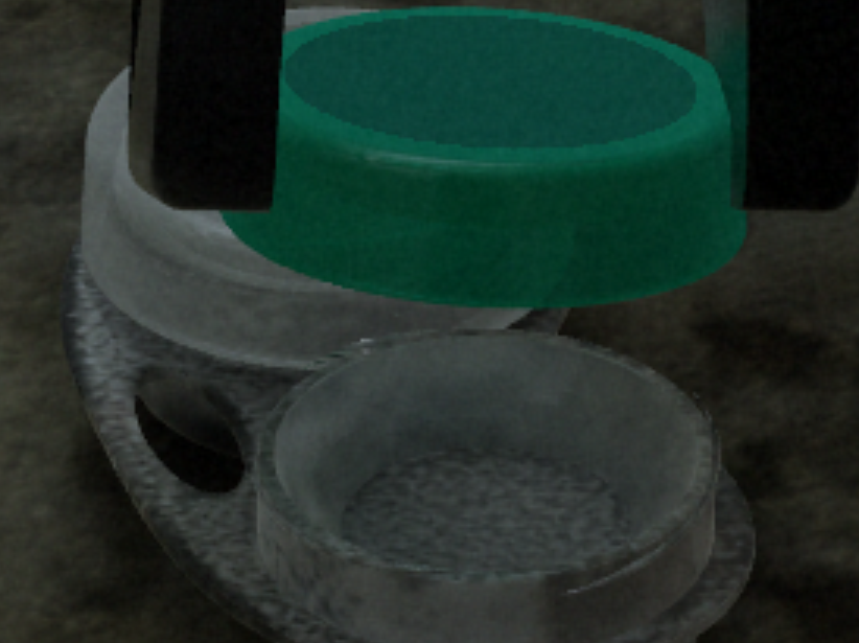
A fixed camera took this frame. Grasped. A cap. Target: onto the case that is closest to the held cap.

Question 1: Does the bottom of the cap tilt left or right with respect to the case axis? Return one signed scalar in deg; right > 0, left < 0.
-3
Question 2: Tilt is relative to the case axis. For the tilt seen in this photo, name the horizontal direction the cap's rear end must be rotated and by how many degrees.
Left, 3°
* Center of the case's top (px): [485, 449]
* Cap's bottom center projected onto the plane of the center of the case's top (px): [481, 433]
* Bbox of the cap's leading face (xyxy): [219, 132, 745, 311]
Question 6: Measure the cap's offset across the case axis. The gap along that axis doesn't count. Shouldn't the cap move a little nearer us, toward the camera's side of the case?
Yes
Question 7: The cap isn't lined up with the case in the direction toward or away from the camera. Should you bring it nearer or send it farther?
Nearer
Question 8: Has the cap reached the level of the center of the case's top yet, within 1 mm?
No
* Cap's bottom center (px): [482, 219]
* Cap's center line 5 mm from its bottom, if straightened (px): [482, 146]
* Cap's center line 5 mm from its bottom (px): [487, 139]
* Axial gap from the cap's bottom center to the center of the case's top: 15.1 mm
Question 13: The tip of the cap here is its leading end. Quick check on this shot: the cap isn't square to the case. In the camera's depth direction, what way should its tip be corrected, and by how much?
Away from the camera, 12°
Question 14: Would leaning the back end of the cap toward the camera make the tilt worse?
No
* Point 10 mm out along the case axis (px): [486, 307]
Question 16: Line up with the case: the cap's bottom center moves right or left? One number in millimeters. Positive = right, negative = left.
0.3
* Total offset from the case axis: 1.7 mm
